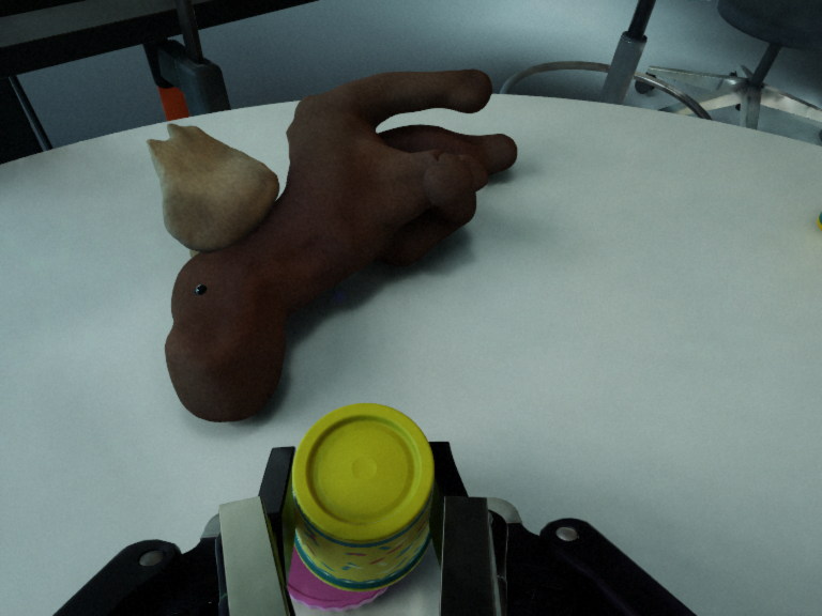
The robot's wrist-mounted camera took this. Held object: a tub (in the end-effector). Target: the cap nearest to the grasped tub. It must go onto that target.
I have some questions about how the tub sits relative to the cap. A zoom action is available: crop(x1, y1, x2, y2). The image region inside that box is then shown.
crop(210, 266, 560, 616)
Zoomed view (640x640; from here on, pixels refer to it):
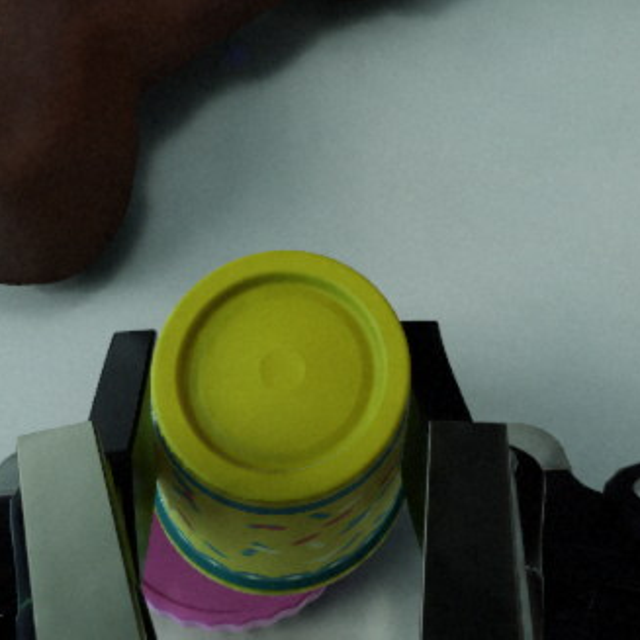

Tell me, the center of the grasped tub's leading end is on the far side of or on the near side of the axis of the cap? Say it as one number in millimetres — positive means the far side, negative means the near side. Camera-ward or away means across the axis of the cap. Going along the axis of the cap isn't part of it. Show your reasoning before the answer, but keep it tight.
Leading end at (281, 453), cap at (235, 476)
Gap along the axis ≈ 16.7 mm
Pushed straight on, it lands at (280, 487)
Its miss has a component of 13.2 px to the near side
Scale that way ≈ 5.23 px/mm
Offset = 13.2 / 5.23 = 2.5 mm
Answer: -2.5

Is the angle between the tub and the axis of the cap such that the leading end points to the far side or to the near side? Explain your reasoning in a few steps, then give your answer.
If it were straight, the tub would be seen about 21° from end-on
It's seen about 15° from end-on
Its rear end leans 21 - 15 = 6° to the near side, so its leading end points to the far side
Answer: far side

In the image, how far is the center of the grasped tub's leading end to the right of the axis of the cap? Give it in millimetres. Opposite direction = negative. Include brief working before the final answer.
Leading end at (281, 453), cap at (235, 476)
Gap along the axis ≈ 16.7 mm
Pushed straight on, it lands at (280, 487)
Its miss has a component of 45.3 px right
Scale that way ≈ 5.23 px/mm
Offset = 45.3 / 5.23 = 8.7 mm
Answer: 8.7

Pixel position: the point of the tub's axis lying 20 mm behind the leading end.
(282, 421)

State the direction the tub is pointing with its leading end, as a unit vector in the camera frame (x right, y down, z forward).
[-0.07, 0.56, 0.82]

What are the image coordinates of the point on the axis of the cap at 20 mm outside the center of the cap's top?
(232, 435)

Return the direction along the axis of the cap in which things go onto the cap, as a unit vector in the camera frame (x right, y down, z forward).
[-0.07, 0.66, 0.75]
